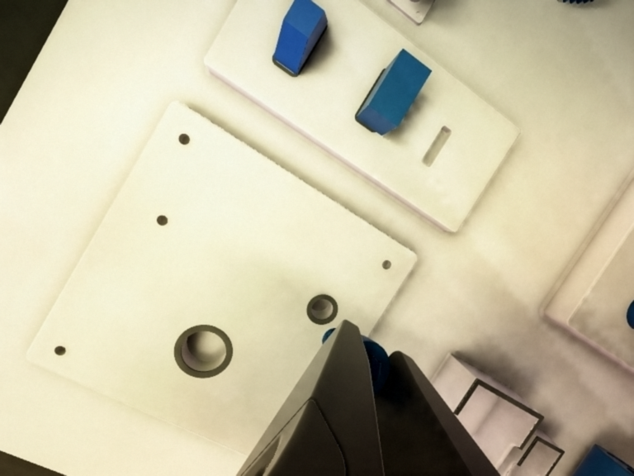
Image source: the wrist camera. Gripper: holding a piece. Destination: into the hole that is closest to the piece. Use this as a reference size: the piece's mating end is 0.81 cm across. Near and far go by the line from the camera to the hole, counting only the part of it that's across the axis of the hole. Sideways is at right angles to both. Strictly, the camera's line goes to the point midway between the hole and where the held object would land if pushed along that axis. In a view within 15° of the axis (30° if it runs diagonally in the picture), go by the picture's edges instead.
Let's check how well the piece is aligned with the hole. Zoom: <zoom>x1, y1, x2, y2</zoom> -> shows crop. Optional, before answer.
<zoom>280, 290, 380, 390</zoom>
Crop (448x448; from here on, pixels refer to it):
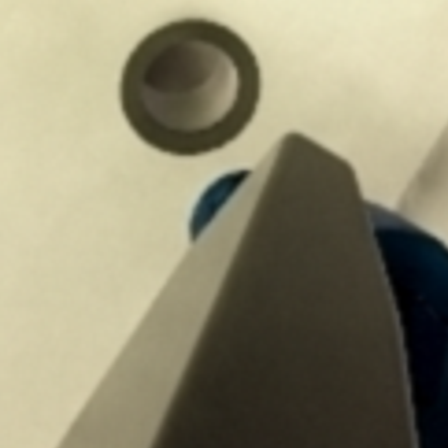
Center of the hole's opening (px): (190, 87)
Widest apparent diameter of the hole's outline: 99 px
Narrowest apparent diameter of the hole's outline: 92 px
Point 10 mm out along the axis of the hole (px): (208, 132)
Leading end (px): (242, 226)
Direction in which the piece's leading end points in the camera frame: [-0.20, 0.10, 0.97]
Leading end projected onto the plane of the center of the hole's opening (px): (190, 91)
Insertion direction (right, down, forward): [-0.13, -0.14, 0.98]
